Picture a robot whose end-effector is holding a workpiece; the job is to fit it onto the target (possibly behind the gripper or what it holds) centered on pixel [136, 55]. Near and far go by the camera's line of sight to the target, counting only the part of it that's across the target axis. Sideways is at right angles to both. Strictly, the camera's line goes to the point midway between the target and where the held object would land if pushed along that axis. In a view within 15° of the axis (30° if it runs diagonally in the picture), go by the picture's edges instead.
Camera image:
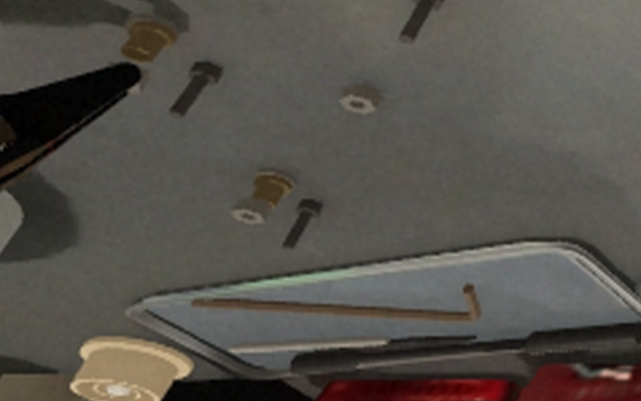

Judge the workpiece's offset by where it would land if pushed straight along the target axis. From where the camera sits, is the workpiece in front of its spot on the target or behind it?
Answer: in front
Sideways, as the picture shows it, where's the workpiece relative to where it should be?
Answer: Too far right
